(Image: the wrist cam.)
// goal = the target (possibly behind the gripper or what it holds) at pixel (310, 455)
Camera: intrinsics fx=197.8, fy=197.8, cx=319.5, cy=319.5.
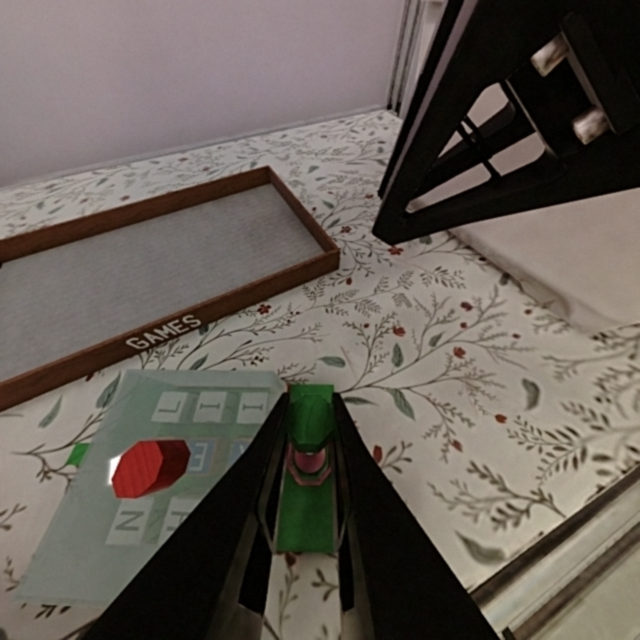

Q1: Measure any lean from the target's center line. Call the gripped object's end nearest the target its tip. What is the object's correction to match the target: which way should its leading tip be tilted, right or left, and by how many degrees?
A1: Right, 4 degrees
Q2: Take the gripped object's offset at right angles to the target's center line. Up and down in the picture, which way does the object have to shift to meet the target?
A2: Up
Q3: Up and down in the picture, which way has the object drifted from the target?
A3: Down
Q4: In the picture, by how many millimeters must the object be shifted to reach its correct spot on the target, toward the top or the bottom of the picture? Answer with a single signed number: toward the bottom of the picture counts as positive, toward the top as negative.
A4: -1.9 mm
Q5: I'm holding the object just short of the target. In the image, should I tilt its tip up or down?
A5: Up
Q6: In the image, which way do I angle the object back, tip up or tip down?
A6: Tip up
